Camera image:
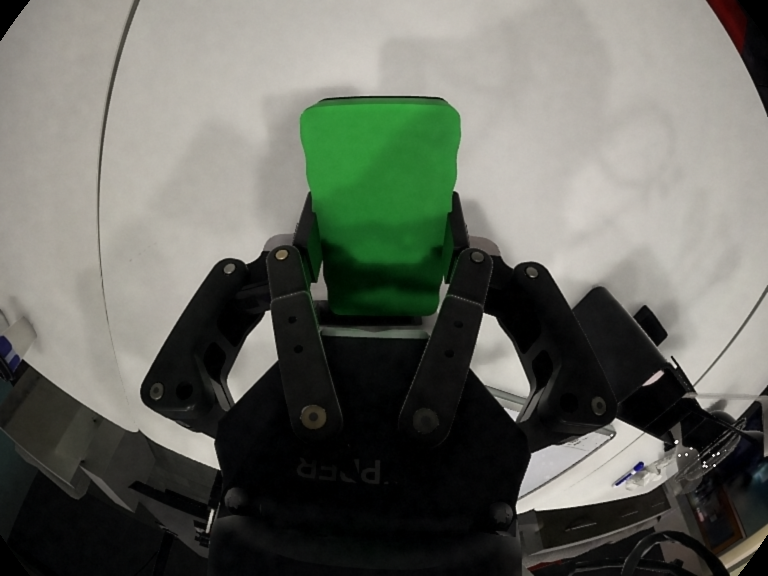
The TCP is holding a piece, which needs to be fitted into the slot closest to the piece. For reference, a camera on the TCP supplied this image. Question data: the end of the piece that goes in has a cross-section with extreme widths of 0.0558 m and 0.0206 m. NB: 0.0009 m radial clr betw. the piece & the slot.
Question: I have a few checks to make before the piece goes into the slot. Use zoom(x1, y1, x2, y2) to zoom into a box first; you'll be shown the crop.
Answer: zoom(150, 0, 530, 380)
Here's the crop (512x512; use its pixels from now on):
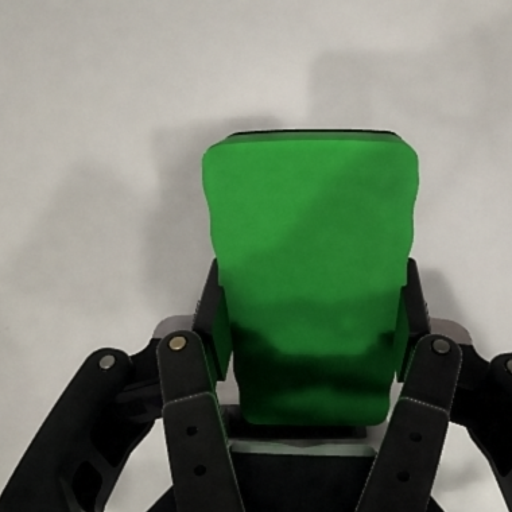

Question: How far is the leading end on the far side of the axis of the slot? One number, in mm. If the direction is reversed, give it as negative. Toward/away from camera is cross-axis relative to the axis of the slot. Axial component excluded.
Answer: -4.3

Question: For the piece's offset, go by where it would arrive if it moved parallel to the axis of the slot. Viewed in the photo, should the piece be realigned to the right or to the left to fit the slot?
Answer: Left

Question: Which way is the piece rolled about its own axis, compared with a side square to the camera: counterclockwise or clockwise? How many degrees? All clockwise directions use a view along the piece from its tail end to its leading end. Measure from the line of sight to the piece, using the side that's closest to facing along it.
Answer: Clockwise, 2.2°

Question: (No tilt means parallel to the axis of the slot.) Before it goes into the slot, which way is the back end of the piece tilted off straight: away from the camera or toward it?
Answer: The back end is tilted 11.1° toward the camera.
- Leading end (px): [315, 408]
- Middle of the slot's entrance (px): [286, 420]
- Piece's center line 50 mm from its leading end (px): [314, 299]
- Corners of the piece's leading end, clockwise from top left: [256, 390], [376, 391], [380, 428], [250, 426]
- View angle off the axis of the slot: 54.1°
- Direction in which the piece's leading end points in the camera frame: [0.01, 0.73, 0.68]
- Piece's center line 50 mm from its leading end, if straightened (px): [313, 287]
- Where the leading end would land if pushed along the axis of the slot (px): [315, 425]
